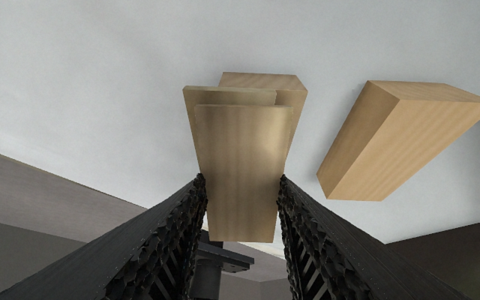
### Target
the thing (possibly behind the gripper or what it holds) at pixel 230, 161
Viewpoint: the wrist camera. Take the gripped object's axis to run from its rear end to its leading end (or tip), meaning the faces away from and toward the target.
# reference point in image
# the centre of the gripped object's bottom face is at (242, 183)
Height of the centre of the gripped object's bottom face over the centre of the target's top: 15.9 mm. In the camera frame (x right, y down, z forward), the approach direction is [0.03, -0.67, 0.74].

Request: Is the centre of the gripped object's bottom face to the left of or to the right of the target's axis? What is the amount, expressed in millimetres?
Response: right, 8.8 mm
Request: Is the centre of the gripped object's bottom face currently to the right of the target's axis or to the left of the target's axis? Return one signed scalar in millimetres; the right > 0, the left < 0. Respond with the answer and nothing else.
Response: 8.8
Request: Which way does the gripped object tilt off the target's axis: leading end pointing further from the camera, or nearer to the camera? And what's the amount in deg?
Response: further, 16.2°
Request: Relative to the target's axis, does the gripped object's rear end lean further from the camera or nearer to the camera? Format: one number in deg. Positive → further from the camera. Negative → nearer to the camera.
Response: -16.2
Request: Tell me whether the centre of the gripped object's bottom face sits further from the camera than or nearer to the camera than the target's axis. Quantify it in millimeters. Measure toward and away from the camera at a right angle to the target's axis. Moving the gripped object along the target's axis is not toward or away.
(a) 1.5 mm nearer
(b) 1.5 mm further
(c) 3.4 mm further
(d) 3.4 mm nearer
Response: c
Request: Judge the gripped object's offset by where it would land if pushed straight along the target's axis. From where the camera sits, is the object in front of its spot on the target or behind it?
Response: behind
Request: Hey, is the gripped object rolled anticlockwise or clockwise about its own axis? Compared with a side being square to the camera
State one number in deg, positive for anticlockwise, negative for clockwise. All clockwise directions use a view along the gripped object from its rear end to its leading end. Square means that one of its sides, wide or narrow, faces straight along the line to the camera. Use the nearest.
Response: 0.6
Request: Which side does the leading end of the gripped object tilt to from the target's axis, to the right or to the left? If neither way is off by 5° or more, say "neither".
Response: neither
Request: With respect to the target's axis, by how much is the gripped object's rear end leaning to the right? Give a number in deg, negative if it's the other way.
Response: -1.1
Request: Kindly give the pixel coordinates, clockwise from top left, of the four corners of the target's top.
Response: (180, 89), (277, 93), (257, 200), (205, 198)
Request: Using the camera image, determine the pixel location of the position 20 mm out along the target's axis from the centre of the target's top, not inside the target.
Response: (228, 185)
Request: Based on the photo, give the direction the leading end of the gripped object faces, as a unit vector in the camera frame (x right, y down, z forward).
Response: [0.03, -0.43, 0.90]
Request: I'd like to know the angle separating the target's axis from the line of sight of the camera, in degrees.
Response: 46.3°
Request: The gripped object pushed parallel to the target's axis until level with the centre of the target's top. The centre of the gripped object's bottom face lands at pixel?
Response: (242, 165)
